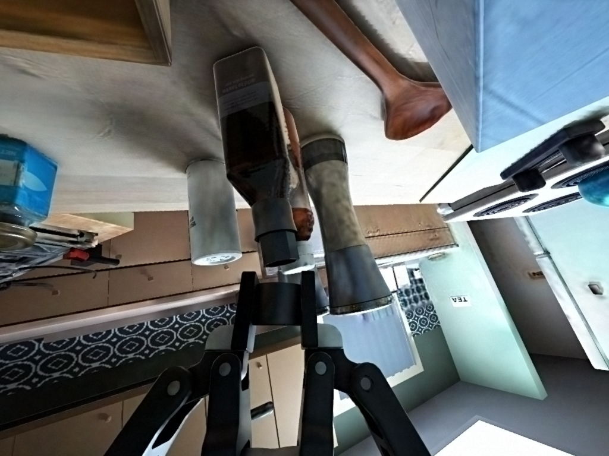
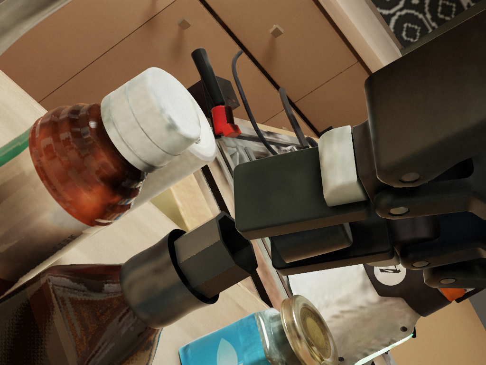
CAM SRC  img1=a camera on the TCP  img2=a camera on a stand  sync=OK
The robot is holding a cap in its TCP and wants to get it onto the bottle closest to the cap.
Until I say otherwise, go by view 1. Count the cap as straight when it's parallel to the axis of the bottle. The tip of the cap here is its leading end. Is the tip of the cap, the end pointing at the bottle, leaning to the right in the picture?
Yes

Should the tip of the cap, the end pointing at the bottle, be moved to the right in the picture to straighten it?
No

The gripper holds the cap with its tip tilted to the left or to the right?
The tip is tilted to the right.

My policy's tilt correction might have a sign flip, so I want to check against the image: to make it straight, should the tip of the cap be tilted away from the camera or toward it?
The tip should be tilted toward the camera.

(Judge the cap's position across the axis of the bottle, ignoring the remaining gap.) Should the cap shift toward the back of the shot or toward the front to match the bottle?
Toward the front

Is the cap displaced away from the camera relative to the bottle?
Yes

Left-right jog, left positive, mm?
-3.1 mm

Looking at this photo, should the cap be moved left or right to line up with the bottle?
It should be moved right.

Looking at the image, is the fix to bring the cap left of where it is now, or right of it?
The fix is to bring it right.
